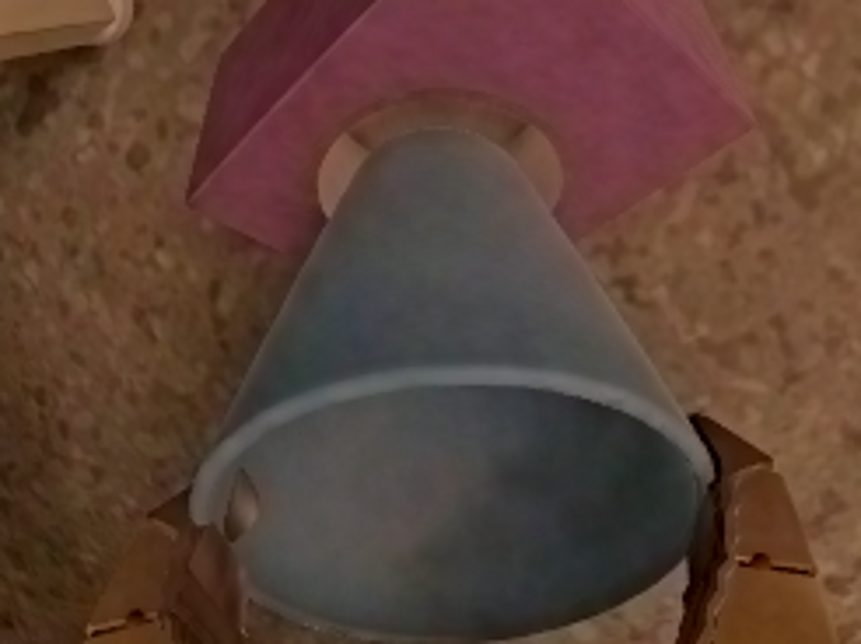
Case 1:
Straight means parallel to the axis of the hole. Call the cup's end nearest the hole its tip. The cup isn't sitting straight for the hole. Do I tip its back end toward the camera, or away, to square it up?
Away
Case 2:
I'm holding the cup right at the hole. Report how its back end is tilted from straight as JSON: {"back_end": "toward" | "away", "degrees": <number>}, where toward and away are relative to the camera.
{"back_end": "toward", "degrees": 12}
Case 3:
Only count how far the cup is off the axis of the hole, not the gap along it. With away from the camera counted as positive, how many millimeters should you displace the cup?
4.6 mm
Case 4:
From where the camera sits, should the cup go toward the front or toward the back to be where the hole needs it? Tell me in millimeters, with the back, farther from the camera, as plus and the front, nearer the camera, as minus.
+4.6 mm
